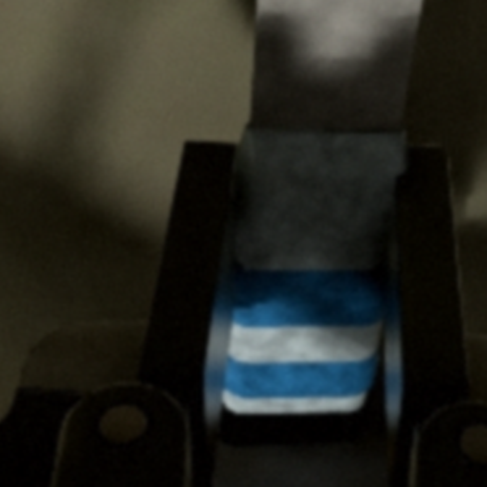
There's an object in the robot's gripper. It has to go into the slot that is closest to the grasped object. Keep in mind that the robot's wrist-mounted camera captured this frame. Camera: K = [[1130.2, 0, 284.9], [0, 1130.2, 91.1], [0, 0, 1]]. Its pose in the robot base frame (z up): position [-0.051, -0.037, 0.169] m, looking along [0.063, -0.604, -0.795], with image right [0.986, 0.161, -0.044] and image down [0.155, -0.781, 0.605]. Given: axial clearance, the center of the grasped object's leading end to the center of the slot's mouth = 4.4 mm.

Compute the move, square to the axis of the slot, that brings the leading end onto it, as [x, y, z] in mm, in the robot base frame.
[-0.5, -0.1, -0.4]

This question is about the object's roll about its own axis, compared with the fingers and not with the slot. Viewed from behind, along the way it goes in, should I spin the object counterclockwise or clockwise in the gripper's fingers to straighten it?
clockwise

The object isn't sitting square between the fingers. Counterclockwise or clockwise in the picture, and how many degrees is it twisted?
Counterclockwise, 7°

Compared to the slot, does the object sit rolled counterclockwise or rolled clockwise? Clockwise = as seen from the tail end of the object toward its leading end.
Counterclockwise

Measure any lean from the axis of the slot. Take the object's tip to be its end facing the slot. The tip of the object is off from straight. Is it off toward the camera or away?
away

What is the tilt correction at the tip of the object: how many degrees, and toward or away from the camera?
3° toward the camera

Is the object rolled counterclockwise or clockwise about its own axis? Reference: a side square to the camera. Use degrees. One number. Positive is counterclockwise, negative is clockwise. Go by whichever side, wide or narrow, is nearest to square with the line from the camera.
10

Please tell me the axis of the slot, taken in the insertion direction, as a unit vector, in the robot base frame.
[0.26, -0.96, 0.00]

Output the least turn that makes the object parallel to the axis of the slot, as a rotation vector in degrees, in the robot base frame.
[-1, 0, 10]

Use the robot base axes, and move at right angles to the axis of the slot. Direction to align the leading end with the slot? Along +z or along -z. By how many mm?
0.4 mm -z

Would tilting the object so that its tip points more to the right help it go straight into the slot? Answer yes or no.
yes

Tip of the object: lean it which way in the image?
Right

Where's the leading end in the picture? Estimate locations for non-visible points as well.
[293, 402]

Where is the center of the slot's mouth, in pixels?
[292, 418]

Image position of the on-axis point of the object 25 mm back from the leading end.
[306, 287]

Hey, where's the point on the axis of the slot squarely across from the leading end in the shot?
[289, 400]

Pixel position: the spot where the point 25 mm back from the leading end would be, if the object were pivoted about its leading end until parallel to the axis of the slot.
[274, 284]

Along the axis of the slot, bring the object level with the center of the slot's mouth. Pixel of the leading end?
[296, 421]
